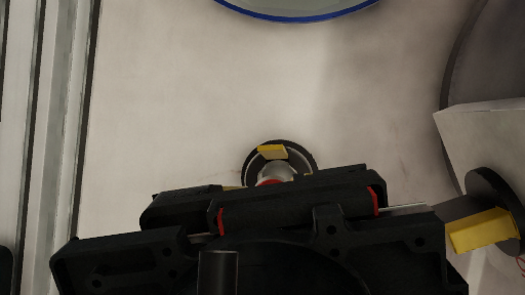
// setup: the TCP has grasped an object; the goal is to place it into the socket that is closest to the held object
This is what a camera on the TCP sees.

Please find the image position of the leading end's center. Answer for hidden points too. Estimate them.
[273, 194]

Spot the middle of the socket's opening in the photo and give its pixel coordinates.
[278, 185]

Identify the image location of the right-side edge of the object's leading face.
[293, 194]

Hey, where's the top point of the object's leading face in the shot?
[273, 175]

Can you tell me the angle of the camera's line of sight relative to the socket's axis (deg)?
12

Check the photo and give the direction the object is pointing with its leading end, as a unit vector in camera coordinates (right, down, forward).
[0.05, -0.22, 0.97]

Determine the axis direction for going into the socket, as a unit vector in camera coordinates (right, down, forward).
[0.14, -0.08, 0.99]

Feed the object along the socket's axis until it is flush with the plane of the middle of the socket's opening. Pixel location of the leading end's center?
[278, 184]

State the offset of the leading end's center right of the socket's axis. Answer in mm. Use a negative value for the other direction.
0.0

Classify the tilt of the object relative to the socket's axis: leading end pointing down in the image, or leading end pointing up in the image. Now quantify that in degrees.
Unclear from this view: somewhere between 32° up and 1° down. A closer look or another angle would help.

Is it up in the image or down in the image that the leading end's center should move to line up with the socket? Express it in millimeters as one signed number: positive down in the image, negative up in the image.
0.2

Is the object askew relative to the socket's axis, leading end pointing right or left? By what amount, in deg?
Unclear from this view: somewhere between 13° left and 21° right. A closer look or another angle would help.
